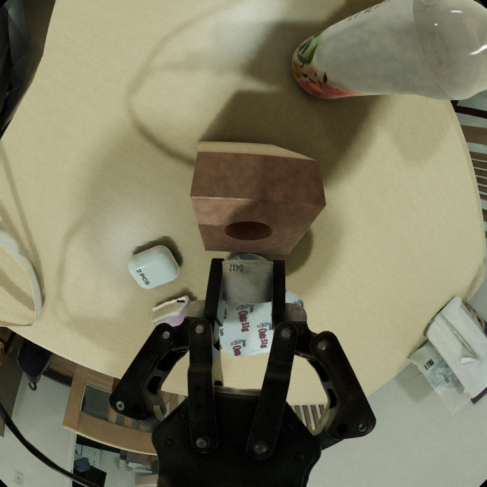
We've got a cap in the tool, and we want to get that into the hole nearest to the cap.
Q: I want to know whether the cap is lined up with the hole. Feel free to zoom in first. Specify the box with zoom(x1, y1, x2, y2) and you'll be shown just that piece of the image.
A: zoom(160, 160, 320, 320)
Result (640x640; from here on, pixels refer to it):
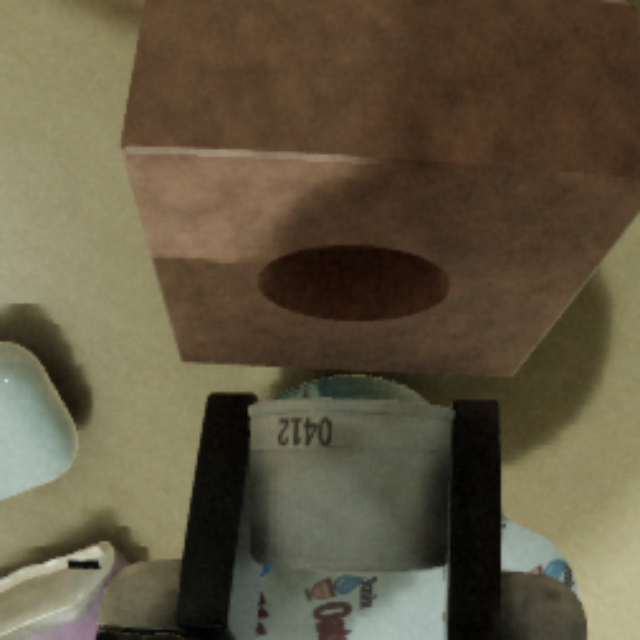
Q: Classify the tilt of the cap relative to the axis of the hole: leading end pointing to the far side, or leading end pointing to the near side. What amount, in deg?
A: 9° to the near side
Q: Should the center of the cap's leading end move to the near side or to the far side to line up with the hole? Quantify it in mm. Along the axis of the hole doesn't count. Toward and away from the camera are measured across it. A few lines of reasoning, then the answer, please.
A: Leading end at [354, 411], hole at [353, 286]
Gap along the axis ≈ 24.9 mm
Pushed straight in, it lands at [357, 261]
Its miss has a component of 26.0 px to the near side
Scale that way ≈ 2.42 px/mm
Offset = 26.0 / 2.42 = 10.7 mm
=> 10.7 mm to the far side
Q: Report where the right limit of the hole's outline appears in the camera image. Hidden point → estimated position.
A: [450, 289]
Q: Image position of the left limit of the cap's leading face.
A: [247, 407]
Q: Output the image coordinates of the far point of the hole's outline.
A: [353, 321]
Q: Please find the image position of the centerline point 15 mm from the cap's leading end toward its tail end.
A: [351, 510]
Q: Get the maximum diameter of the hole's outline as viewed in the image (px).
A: 193
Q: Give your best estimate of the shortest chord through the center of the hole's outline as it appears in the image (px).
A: 76
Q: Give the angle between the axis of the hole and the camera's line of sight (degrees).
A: 67
